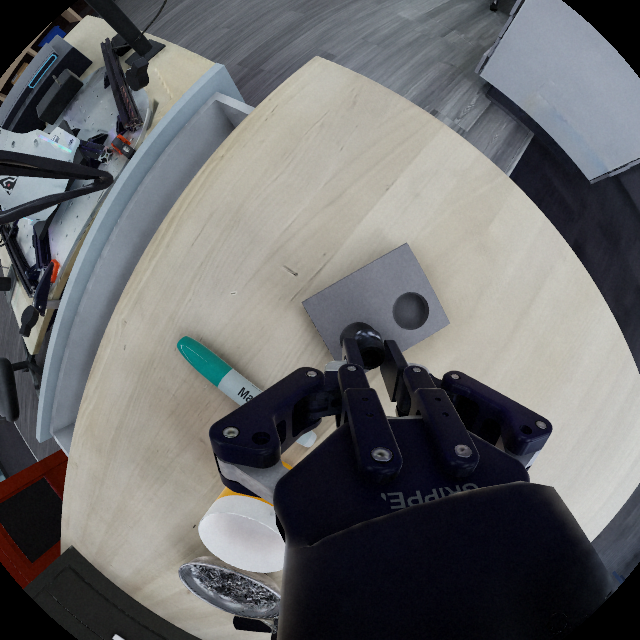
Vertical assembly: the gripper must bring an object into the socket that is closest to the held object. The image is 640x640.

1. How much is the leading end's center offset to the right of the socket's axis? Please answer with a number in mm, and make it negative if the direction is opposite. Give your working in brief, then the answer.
Leading end at (366, 341), socket at (358, 341)
Gap along the axis ≈ 7.9 mm
Pushed straight in, it lands at (366, 339)
Its miss has a component of 7.5 px to the right
Scale that way ≈ 1.47 px/mm
Offset = 7.5 / 1.47 = 5.1 mm
Answer: 5.1
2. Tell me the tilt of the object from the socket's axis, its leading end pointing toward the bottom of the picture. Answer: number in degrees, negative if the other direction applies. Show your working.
Leading end at (366, 341)
10 mm back along its center line: (368, 351)
If it were straight, that would be at (368, 344)
The difference has a component of 7.3 px toward the bottom of the picture
At about 1.6 px/mm, that's 7.3 / 1.6 = 4.6 mm
Its rear end leans asin(4.6 / 10) = 27° that way, so its leading end points toward the top of the picture
Answer: -27
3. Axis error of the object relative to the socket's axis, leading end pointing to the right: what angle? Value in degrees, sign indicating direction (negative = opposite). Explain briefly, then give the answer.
Leading end at (366, 341)
10 mm back along its center line: (368, 351)
If it were straight, that would be at (368, 344)
The difference has a component of 0.8 px to the right
At about 1.61 px/mm, that's 0.8 / 1.61 = 0.5 mm
Its rear end leans asin(0.5 / 10) = 3° that way, so its leading end points to the left
Answer: -3
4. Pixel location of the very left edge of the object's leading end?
(351, 342)
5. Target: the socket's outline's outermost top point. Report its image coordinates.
(358, 321)
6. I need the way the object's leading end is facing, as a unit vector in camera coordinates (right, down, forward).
[0.03, -0.53, 0.85]
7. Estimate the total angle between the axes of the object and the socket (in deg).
28 degrees
